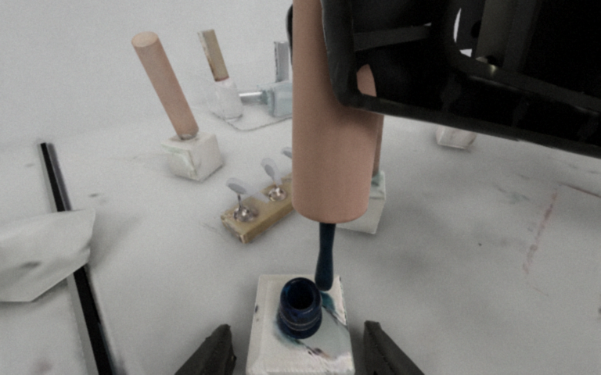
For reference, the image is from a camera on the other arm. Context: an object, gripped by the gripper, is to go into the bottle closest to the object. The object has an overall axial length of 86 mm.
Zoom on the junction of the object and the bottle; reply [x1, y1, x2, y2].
[240, 180, 420, 360]
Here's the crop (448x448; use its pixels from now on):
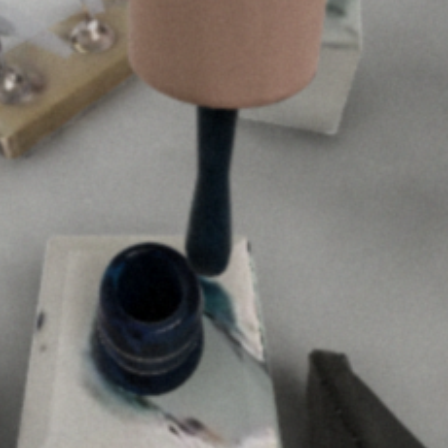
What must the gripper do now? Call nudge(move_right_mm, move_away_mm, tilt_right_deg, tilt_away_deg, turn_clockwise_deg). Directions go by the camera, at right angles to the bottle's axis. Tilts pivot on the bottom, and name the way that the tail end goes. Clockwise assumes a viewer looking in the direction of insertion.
nudge(-6.0, 0.7, 1, -12, 0)
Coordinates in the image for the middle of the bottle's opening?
(149, 285)
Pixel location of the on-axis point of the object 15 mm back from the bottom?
(214, 151)
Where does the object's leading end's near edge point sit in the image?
(206, 285)
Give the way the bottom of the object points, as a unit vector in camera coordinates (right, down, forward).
[0.00, 0.90, 0.44]
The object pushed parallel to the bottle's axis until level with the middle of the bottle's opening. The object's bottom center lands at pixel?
(203, 296)
